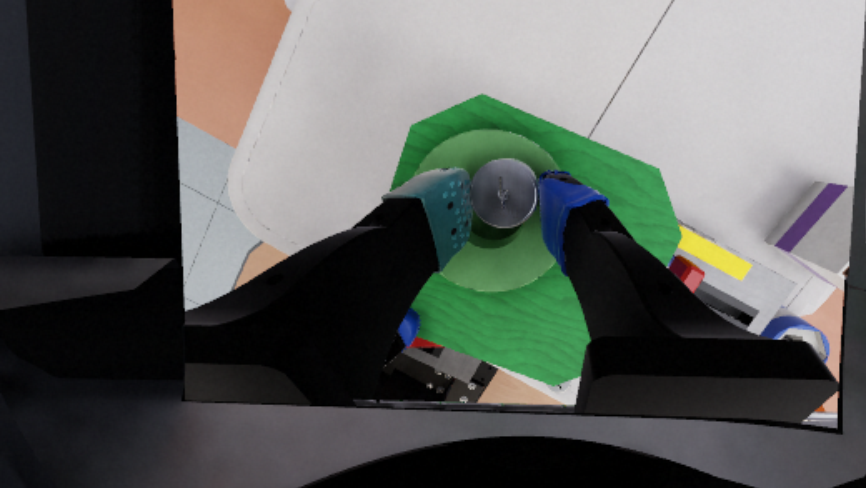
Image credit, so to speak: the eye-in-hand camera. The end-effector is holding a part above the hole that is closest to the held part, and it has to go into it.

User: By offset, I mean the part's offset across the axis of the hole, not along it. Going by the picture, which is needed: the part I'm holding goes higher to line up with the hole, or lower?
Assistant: lower
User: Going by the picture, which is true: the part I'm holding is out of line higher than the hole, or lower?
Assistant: higher
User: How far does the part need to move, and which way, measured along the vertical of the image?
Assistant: 11 mm toward the bottom
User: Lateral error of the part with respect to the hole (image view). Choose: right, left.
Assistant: Right
